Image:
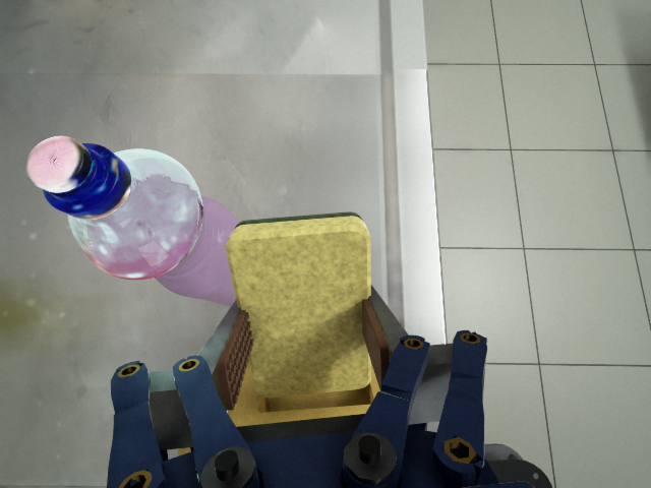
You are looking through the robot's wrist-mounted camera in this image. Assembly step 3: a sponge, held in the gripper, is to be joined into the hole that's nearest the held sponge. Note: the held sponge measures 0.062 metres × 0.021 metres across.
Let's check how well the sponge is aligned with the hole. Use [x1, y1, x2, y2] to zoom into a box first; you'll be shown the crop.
[170, 200, 450, 480]
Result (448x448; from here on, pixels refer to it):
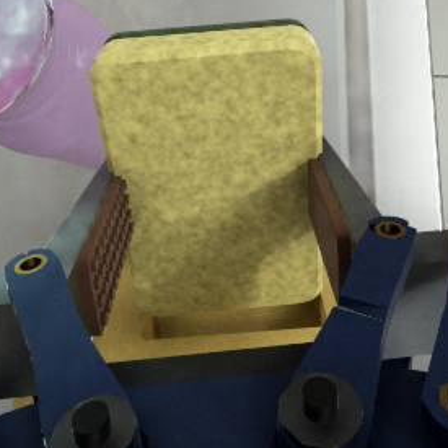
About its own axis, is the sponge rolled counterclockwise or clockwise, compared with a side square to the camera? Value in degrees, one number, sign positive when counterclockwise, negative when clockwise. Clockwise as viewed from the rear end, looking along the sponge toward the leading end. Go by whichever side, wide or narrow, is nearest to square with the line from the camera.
-3.0
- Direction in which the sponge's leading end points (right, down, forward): [0.06, 0.91, 0.41]
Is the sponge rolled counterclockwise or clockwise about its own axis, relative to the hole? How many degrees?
1.4° counterclockwise
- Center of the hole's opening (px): [234, 311]
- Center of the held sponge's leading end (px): [231, 289]
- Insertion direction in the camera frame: [0.07, 0.98, 0.21]
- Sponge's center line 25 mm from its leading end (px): [225, 234]
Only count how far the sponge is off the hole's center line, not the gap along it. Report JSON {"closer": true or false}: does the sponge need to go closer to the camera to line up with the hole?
{"closer": true}
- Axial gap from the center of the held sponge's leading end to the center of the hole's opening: 7.3 mm
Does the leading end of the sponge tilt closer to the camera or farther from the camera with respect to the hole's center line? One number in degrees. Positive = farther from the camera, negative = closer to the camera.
12.1
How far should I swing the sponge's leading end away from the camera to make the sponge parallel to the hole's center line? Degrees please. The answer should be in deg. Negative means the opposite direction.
-12.1
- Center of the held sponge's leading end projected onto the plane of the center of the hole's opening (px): [232, 307]
